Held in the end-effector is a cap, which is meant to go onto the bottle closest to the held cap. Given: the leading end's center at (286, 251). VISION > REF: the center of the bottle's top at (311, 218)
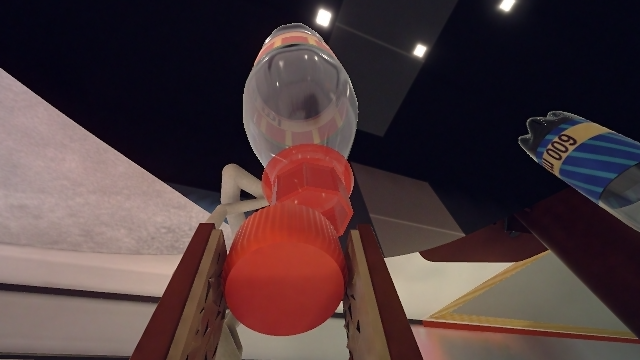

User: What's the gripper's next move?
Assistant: Tilt the cap's tail end 16.8° away from the camera, pivoting on its leading end. Move the cap 7.7 mm right and 5.7 mm towards the camera. Then push it straight on.
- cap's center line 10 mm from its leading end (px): (286, 274)
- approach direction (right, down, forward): [-0.10, -0.59, 0.80]
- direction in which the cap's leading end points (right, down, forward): [-0.11, -0.33, 0.94]
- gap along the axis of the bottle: 6.6 mm
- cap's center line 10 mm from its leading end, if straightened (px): (286, 282)
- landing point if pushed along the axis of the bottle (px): (286, 233)
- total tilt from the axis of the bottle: 16.8°
